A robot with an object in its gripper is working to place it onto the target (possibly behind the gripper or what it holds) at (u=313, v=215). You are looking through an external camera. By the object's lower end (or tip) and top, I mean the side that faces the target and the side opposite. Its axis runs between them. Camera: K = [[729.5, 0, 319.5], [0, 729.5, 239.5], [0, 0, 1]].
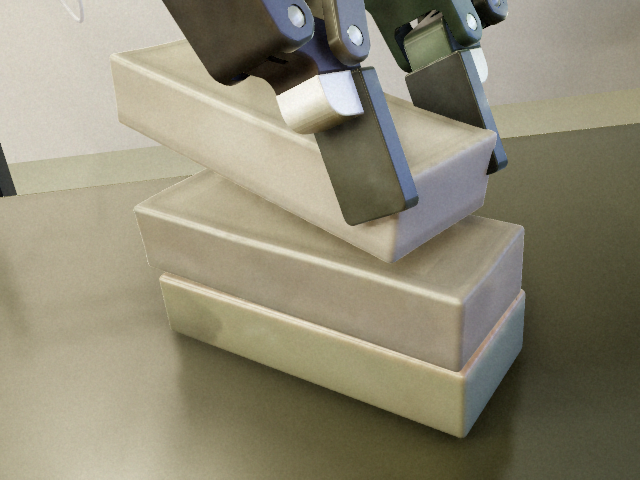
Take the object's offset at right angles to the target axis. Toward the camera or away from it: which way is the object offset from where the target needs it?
Away

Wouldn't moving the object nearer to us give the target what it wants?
Yes

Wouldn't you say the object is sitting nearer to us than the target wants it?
No

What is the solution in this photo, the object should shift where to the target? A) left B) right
B

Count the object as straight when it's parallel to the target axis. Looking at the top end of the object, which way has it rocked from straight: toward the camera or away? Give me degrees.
Toward the camera, 4°

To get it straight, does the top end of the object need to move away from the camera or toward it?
Away

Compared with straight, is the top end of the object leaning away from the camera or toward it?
Toward

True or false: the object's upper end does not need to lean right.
true

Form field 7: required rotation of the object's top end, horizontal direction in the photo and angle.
Left, 7°

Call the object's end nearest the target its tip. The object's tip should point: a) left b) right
b

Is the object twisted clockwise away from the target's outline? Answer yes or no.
Yes
